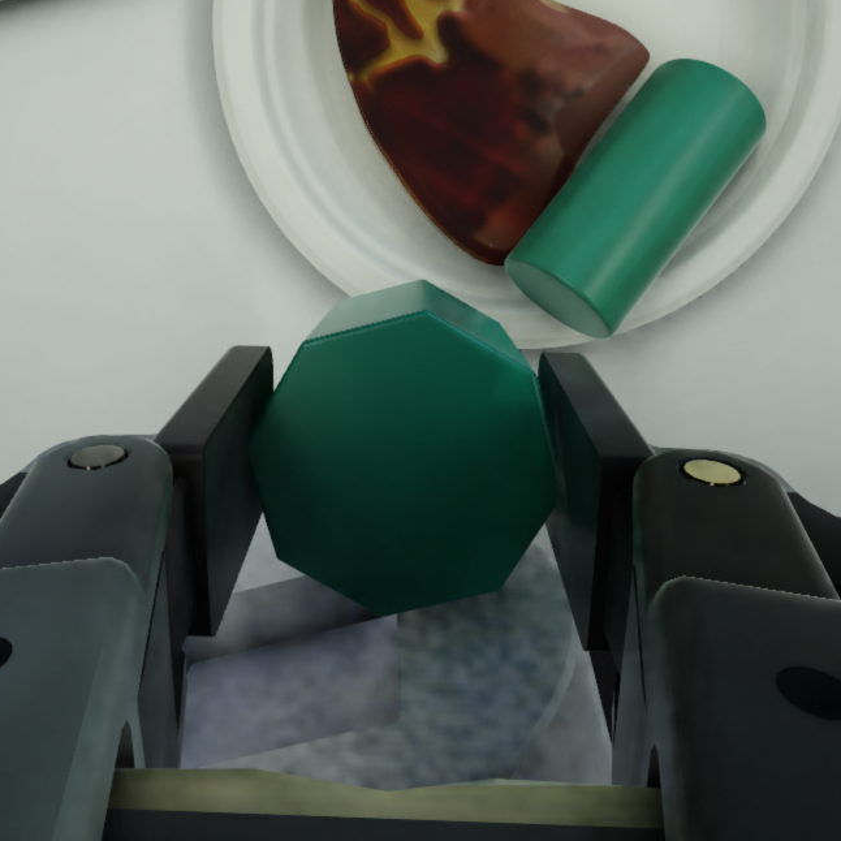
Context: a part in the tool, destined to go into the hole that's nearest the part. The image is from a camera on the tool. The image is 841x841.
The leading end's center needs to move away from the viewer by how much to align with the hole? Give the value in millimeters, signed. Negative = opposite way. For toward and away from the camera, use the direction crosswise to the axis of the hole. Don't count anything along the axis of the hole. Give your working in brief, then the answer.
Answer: Leading end at (436, 536), hole at (262, 652)
Gap along the axis ≈ 6.0 mm
Pushed straight in, it lands at (445, 572)
Its miss has a component of 16.8 px away from the viewer
Scale that way ≈ 3.25 px/mm
Offset = 16.8 / 3.25 = 5.2 mm
So: -5.2
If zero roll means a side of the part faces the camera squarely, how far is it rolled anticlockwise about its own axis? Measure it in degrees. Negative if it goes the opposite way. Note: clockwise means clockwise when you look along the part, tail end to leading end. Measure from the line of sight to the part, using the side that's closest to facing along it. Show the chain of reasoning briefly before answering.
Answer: Across its leading end, its midline runs from (378, 550) to (494, 523)
Square to the camera, that would run from (378, 552) to (494, 521)
So it's rolled about 5° clockwise
So: -5
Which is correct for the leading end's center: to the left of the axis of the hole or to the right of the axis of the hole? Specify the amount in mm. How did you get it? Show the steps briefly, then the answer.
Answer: Leading end at (436, 536), hole at (262, 652)
Gap along the axis ≈ 6.0 mm
Pushed straight in, it lands at (445, 572)
Its miss has a component of 197.8 px to the right
Scale that way ≈ 6.72 px/mm
Offset = 197.8 / 6.72 = 29.4 mm
So: 29.4 mm right
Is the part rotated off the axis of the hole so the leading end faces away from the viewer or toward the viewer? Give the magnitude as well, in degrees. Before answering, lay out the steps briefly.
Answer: If it were straight, the part would be seen about 66° from end-on
It's seen about 65° from end-on
Its tail end leans 66 - 65 = 1° toward the viewer, so its leading end points away from the viewer
So: 1° away
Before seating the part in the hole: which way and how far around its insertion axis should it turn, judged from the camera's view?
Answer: counterclockwise 2°
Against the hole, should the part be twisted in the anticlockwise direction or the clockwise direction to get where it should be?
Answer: anticlockwise
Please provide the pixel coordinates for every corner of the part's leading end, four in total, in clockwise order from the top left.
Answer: (384, 499), (483, 476), (511, 590), (370, 621)
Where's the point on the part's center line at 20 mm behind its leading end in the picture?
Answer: (403, 416)
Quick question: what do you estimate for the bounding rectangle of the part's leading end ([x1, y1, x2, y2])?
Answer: [370, 476, 511, 621]
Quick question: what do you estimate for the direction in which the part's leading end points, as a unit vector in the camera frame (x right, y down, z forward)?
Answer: [0.26, 0.96, 0.14]
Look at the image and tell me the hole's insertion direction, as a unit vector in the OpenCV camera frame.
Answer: [0.25, 0.96, 0.12]
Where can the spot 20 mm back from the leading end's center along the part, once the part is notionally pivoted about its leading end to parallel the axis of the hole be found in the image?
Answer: (404, 415)
